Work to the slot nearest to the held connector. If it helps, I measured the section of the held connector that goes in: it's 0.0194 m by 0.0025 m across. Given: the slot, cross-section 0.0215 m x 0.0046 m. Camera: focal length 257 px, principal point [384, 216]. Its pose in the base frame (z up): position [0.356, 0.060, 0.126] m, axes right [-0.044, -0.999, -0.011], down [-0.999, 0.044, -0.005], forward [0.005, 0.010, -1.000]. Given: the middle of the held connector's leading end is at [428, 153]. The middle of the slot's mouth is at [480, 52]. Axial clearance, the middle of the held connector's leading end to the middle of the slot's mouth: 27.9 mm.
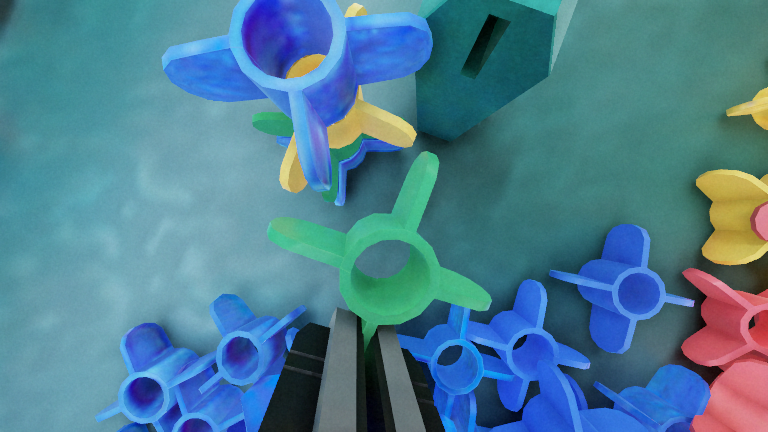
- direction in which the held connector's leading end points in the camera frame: [0.36, -0.92, -0.12]
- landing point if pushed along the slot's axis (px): [470, 42]

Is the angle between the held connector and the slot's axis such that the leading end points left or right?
right

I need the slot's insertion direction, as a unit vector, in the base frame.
[0.92, -0.39, 0.00]

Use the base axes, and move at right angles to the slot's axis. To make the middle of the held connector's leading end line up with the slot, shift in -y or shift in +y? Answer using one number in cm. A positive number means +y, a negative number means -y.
-0.31

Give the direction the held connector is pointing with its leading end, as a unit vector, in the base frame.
[0.91, -0.40, 0.12]

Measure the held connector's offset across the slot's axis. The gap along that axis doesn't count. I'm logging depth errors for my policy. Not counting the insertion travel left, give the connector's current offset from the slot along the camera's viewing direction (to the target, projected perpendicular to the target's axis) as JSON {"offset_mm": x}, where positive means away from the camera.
{"offset_mm": -2.2}

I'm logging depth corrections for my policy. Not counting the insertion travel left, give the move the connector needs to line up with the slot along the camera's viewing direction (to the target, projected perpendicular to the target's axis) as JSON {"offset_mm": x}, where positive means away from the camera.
{"offset_mm": 2.2}

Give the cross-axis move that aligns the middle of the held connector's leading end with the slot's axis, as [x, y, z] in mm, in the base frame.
[-1.3, -3.1, -1.9]

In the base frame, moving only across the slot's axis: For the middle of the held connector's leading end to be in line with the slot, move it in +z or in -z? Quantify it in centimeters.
-z, 0.19 cm

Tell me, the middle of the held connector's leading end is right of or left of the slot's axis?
left

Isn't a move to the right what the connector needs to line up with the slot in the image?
Yes

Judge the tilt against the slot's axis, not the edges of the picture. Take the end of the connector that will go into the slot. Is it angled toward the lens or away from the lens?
Toward the lens

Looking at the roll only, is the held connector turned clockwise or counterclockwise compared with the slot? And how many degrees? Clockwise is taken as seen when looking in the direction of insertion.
clockwise, 11°

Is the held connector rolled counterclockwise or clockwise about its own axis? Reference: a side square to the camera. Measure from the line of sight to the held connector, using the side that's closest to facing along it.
clockwise
